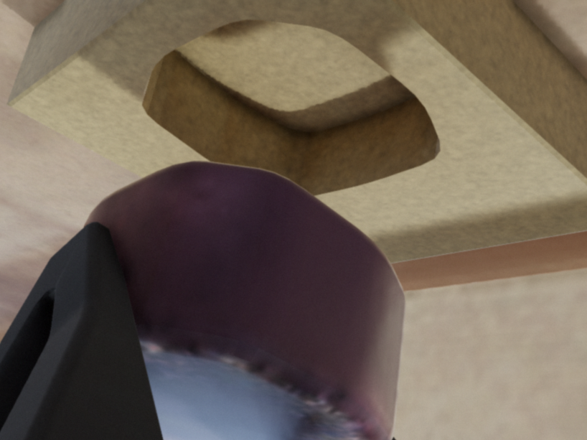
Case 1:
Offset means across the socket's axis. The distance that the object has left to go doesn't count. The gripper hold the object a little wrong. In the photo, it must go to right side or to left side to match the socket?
Right side

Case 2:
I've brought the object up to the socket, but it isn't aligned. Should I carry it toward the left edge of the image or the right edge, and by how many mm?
The right edge, 3.5 mm

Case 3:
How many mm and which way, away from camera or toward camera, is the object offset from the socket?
4.5 mm toward the camera.

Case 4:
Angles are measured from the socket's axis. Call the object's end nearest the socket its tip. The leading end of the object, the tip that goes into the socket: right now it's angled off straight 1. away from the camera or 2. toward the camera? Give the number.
1
